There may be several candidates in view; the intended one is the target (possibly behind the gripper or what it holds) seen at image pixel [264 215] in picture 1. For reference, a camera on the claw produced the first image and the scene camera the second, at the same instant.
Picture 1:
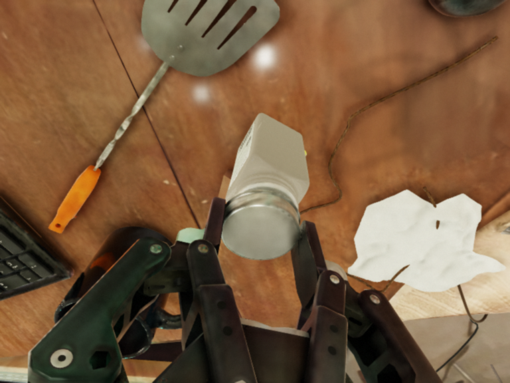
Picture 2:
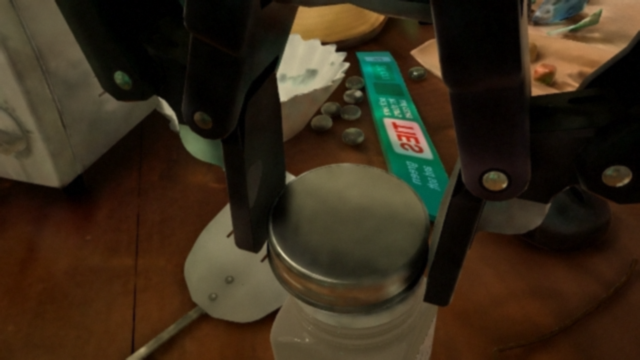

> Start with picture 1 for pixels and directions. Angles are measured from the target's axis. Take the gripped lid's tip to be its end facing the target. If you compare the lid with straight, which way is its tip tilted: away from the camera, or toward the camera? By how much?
Toward the camera, 6 degrees
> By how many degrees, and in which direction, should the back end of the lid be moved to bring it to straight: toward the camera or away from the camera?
6°, toward the camera
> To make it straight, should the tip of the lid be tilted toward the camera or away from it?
The tip should be tilted 6° away from the camera.
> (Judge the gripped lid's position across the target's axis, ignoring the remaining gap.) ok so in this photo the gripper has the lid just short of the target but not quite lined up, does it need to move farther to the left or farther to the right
farther to the right
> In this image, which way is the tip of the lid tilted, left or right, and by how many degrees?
Left, 3 degrees
